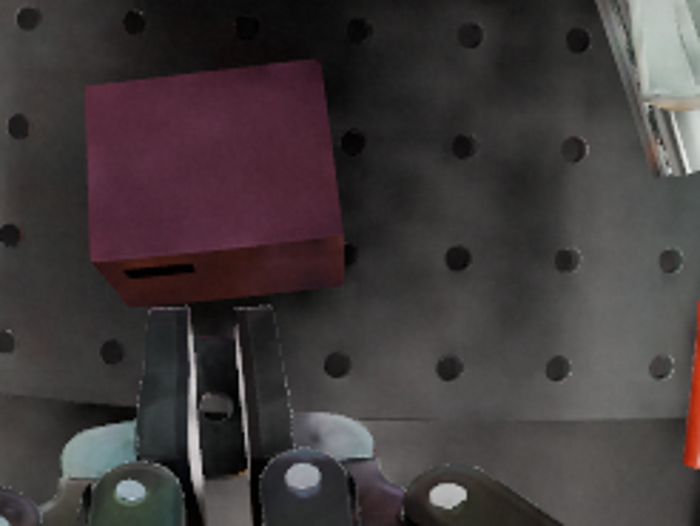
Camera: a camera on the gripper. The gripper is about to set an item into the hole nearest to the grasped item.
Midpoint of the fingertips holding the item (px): [213, 349]
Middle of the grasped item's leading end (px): [209, 338]
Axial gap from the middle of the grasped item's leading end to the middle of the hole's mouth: 1.57 cm

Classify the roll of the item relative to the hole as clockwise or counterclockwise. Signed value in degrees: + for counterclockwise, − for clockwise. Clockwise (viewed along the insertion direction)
-17
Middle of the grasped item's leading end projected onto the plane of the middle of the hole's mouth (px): [202, 255]

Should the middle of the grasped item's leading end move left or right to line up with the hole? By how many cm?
Left, 0.82 cm

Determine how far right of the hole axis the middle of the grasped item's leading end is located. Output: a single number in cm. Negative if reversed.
0.82
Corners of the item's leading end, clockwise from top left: [183, 336], [239, 334], [233, 341], [179, 342]

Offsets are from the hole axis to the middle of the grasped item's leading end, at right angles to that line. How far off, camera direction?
8.3 mm too close to the camera.

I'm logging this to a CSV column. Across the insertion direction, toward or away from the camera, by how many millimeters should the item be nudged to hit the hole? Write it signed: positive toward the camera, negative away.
-8.3
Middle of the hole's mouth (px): [159, 271]
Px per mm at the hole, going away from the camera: 1.5
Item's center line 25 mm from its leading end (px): [220, 476]
